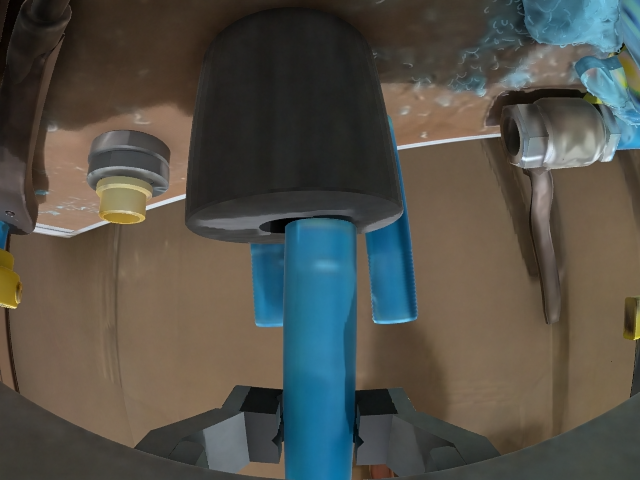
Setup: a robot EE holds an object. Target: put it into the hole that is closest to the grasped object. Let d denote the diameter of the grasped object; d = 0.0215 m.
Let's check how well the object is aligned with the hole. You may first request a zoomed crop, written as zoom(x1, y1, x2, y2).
zoom(200, 110, 500, 410)
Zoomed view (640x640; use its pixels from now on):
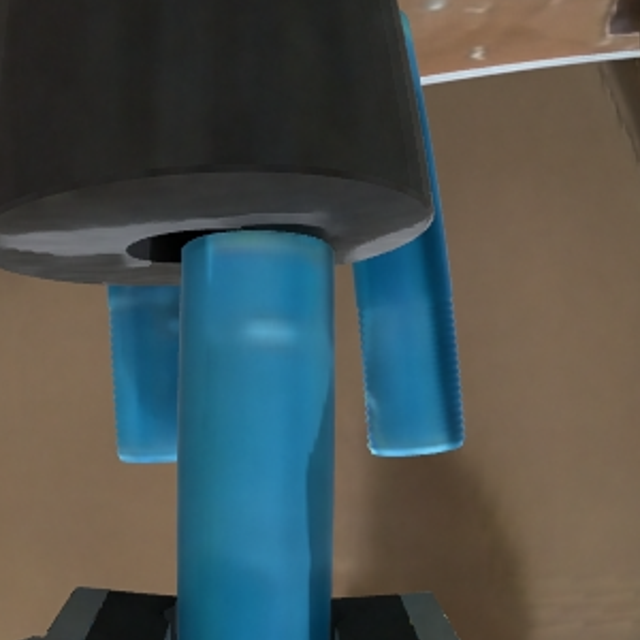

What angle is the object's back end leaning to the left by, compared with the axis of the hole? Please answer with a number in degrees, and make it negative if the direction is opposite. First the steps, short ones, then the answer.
Leading end at (258, 249)
50 mm back along its center line: (254, 600)
If it were straight, that would be at (284, 596)
The difference has a component of 30.3 px to the left
At about 7.11 px/mm, that's 30.3 / 7.11 = 4.3 mm
Its back end leans asin(4.3 / 50) = 5° that way, so its leading end points to the right
=> 5

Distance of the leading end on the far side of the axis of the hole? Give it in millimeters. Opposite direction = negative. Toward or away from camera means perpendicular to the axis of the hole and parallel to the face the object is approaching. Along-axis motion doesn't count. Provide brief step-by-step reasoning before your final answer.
Leading end at (258, 249), hole at (202, 247)
Gap along the axis ≈ 1.4 mm
Pushed straight in, it lands at (257, 239)
Its miss has a component of 4.5 px nearer to the camera
Scale that way ≈ 1.52 px/mm
Offset = 4.5 / 1.52 = 3.0 mm
=> -3.0
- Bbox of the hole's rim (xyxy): [125, 228, 277, 263]
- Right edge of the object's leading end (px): (333, 250)
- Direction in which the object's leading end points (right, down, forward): [0.01, -0.98, 0.19]
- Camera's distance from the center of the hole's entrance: 9.2 cm
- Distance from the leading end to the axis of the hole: 8.6 mm
